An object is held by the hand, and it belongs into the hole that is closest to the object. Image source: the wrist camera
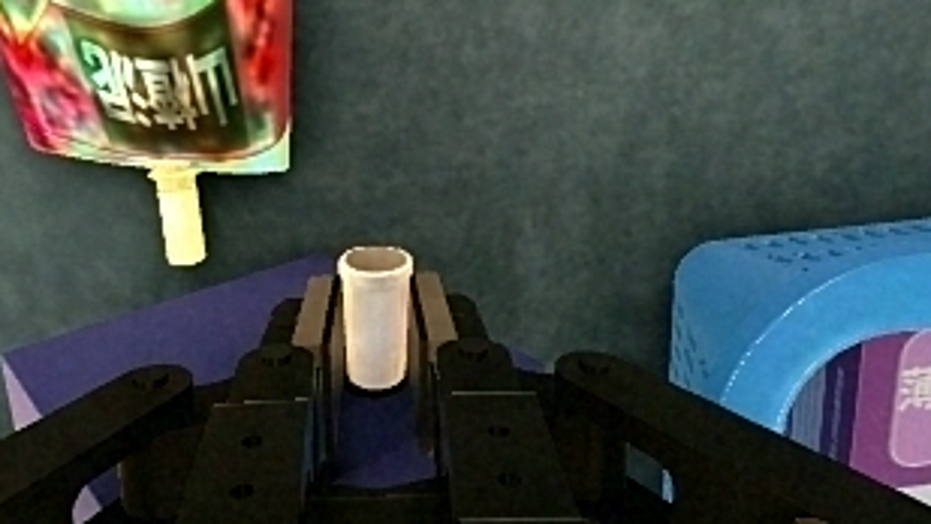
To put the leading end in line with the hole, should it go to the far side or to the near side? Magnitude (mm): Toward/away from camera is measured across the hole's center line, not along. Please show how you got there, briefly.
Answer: Leading end at (376, 373), hole at (374, 379)
Gap along the axis ≈ 4.7 mm
Pushed straight in, it lands at (376, 392)
Its miss has a component of 13.4 px to the near side
Scale that way ≈ 2.5 px/mm
Offset = 13.4 / 2.5 = 5.4 mm
Answer: far side, 5.4 mm

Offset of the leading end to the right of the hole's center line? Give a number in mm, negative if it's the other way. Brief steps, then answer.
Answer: Leading end at (376, 373), hole at (374, 379)
Gap along the axis ≈ 4.7 mm
Pushed straight in, it lands at (376, 392)
Its miss has a component of 2.1 px right
Scale that way ≈ 4.45 px/mm
Offset = 2.1 / 4.45 = 0.5 mm
Answer: +0.5
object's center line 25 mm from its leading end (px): (375, 270)
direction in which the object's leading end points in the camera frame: [-0.01, 0.95, 0.32]
